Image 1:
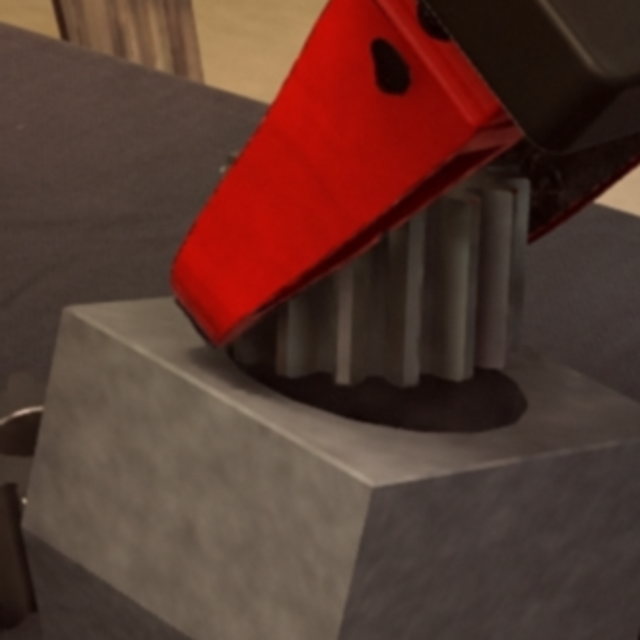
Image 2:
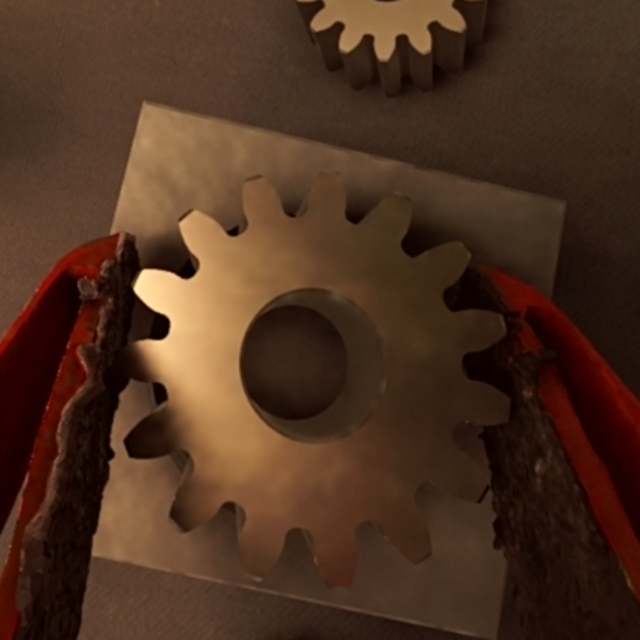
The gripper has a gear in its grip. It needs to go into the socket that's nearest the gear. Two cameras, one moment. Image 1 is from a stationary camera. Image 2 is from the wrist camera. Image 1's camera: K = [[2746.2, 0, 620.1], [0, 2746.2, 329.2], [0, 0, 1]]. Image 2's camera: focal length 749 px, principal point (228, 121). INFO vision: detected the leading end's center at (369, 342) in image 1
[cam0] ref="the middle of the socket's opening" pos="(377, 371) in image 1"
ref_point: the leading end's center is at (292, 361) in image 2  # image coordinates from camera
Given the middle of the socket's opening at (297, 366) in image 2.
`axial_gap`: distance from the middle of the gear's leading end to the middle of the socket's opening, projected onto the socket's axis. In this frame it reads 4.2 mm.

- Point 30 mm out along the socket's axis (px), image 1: (423, 170)
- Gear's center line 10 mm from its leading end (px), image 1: (372, 273)
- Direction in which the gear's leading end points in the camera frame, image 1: [-0.06, 0.96, 0.28]
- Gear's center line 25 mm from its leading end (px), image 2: (313, 363)
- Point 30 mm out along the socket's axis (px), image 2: (346, 421)
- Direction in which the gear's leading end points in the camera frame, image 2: [-0.01, 0.30, 0.96]
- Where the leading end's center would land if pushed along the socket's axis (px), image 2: (288, 355)
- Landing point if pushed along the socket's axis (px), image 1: (363, 369)
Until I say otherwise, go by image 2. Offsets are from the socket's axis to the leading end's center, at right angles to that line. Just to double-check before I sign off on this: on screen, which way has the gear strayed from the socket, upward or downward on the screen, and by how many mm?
Upward, 1 mm
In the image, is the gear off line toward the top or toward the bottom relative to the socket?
Toward the top
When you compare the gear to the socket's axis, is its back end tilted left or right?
Left
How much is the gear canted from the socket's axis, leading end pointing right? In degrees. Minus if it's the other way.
+4
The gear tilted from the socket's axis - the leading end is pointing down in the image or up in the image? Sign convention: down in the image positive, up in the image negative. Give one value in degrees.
+10
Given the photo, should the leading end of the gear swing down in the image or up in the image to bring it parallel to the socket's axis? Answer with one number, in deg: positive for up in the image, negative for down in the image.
+10
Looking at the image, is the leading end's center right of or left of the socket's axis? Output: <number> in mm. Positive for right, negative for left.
-1
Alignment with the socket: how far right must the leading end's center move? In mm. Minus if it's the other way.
+1
